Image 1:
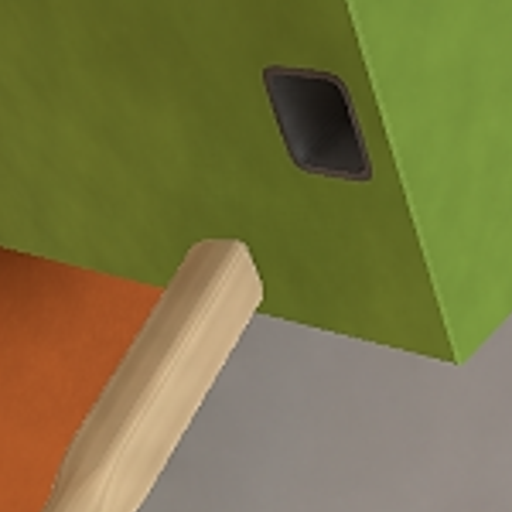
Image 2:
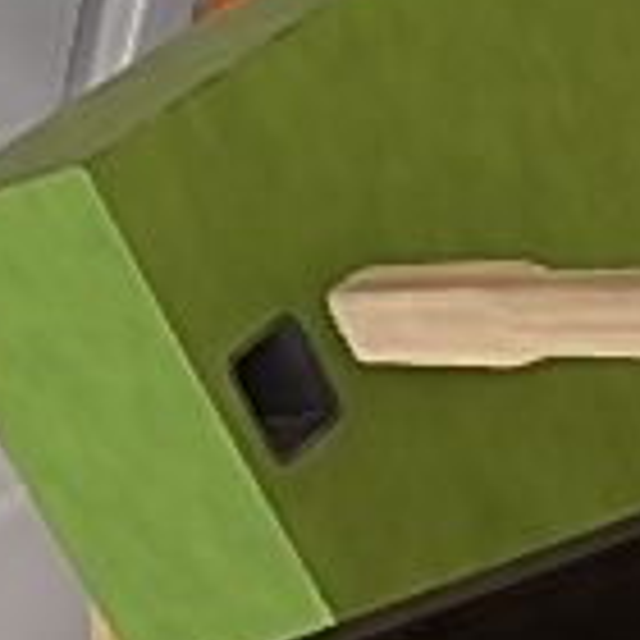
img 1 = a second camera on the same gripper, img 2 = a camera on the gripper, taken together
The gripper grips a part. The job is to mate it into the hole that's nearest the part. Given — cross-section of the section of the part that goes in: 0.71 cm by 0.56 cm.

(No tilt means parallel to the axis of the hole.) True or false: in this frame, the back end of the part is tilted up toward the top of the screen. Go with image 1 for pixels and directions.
False
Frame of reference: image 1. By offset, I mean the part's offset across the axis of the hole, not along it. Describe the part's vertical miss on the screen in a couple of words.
Too far down
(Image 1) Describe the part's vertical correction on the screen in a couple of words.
Move it up
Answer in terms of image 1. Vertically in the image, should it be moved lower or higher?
Higher
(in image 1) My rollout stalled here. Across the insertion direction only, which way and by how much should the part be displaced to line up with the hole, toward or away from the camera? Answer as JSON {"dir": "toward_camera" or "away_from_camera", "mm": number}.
{"dir": "toward_camera", "mm": 4.2}
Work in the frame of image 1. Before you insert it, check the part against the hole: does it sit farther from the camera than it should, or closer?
Farther
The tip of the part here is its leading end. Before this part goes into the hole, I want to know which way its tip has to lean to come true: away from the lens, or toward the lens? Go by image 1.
Toward the lens
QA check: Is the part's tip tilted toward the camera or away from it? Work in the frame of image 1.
The tip is tilted 11° away from the camera.
